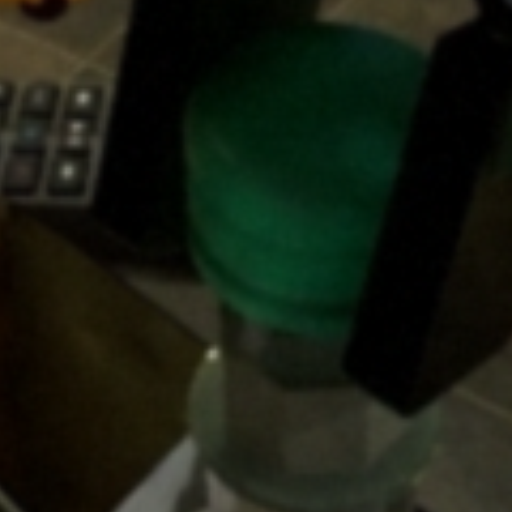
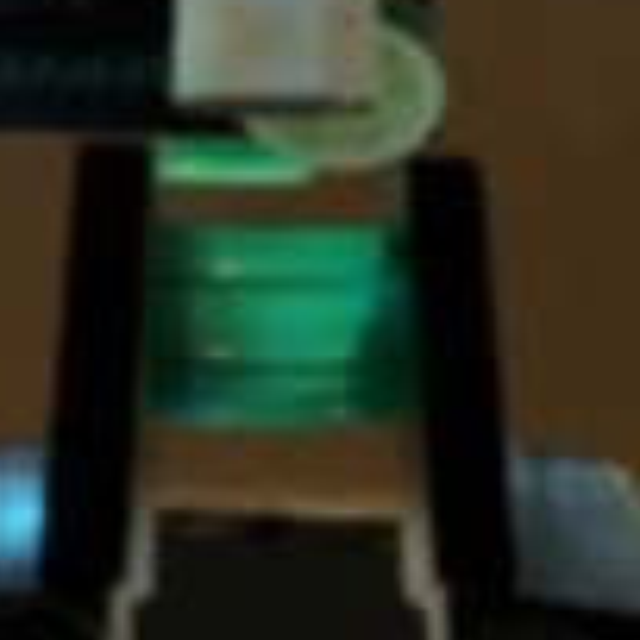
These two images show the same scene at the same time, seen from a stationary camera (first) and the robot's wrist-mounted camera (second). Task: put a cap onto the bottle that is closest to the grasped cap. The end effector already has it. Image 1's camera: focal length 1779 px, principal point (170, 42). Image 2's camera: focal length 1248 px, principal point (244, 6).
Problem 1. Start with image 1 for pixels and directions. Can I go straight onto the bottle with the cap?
Yes. It's lined up and straight, so guide it straight on.

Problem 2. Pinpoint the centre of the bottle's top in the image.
(317, 312)

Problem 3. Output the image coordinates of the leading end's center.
(323, 233)

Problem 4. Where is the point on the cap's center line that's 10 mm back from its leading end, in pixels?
(326, 159)

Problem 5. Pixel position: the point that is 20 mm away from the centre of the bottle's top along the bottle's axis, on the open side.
(322, 168)

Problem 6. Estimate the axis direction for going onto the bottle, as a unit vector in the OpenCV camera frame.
[0.03, 0.77, 0.64]

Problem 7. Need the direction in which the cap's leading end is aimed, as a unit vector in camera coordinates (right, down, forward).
[0.03, 0.75, 0.66]

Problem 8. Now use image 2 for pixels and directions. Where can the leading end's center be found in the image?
(276, 227)

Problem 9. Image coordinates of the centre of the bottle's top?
(274, 106)

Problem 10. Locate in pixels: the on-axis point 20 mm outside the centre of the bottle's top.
(270, 317)

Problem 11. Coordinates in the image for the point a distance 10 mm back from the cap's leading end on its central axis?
(275, 335)

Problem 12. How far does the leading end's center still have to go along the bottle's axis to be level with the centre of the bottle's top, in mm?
12 mm

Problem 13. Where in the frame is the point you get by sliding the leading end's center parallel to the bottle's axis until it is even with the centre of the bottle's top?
(278, 106)

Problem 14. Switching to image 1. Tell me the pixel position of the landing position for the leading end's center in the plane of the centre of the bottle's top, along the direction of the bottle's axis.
(320, 314)

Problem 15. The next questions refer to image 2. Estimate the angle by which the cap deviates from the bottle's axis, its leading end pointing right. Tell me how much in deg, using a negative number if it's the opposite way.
0
